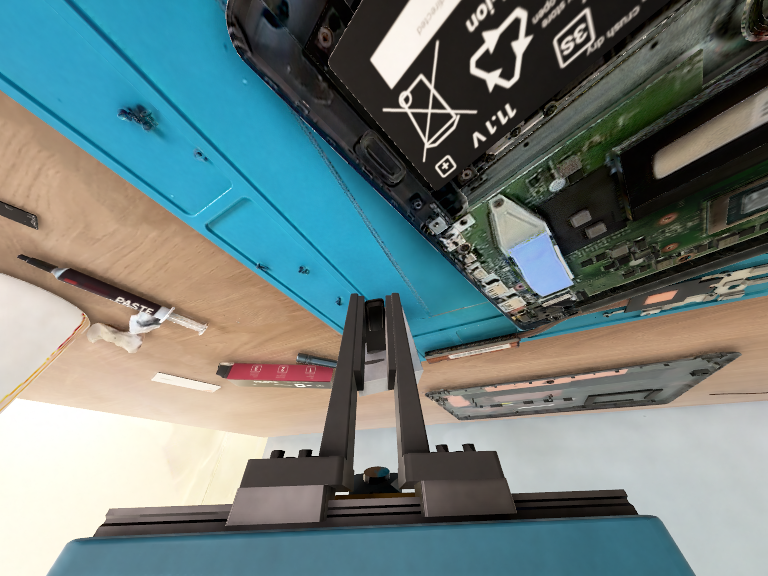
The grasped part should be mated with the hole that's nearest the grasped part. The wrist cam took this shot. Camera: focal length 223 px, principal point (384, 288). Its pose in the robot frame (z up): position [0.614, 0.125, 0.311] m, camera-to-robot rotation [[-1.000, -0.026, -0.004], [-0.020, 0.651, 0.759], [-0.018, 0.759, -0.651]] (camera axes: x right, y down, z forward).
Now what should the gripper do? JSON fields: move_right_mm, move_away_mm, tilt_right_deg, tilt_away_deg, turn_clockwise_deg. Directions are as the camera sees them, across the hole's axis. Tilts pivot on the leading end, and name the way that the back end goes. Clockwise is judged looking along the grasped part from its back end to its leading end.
{"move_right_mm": -2.6, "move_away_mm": -6.6, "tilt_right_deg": 1, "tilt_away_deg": -1, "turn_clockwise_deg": 0}

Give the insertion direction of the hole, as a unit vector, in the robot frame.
[0.00, 1.00, 0.00]

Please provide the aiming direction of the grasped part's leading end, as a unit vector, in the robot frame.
[-0.02, 1.00, 0.01]

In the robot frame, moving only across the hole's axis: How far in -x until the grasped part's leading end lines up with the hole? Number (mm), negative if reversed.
-2.2

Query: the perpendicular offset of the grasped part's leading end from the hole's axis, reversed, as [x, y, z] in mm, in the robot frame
[2.2, 0.0, 6.7]

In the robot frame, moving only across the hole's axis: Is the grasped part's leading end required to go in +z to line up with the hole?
yes

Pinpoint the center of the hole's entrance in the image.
(373, 361)

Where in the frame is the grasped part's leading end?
(377, 352)

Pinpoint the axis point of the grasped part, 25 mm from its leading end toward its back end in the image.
(376, 335)

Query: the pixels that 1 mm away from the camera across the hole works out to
1.4

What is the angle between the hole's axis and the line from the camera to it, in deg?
22

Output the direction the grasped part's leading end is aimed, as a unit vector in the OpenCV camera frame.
[0.00, 0.66, 0.75]

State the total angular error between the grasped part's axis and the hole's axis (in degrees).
1

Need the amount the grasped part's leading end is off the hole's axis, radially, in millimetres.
7.0
